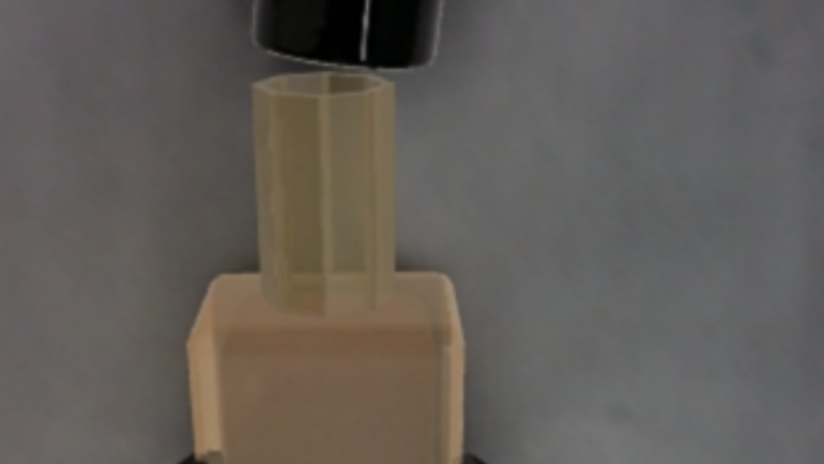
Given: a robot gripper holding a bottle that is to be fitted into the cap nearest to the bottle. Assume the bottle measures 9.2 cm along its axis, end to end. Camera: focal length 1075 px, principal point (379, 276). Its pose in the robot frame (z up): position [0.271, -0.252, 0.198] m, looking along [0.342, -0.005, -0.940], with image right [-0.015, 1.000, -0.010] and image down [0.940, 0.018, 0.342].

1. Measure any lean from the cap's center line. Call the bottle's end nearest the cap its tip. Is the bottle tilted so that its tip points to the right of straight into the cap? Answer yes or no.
no

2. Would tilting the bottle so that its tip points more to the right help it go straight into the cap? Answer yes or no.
yes

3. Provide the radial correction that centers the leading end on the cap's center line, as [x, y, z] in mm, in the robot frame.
[0.2, 2.0, -0.4]

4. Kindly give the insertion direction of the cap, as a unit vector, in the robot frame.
[-1.00, 0.10, 0.00]

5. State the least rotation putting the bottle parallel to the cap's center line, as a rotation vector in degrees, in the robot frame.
[0, 0, -7]

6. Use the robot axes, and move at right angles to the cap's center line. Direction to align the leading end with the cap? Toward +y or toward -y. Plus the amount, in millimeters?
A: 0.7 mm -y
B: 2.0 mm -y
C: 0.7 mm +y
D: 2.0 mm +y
D

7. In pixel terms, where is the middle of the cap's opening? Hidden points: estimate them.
(343, 53)

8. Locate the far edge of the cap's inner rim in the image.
(343, 42)

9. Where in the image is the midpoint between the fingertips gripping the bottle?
(332, 437)

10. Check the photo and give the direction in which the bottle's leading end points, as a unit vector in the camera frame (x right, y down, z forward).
[-0.01, -0.94, -0.35]

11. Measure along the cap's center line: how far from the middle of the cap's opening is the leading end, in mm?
3.7 mm

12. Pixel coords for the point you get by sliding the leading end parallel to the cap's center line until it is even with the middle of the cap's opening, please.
(326, 52)

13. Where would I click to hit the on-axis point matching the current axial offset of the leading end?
(340, 85)
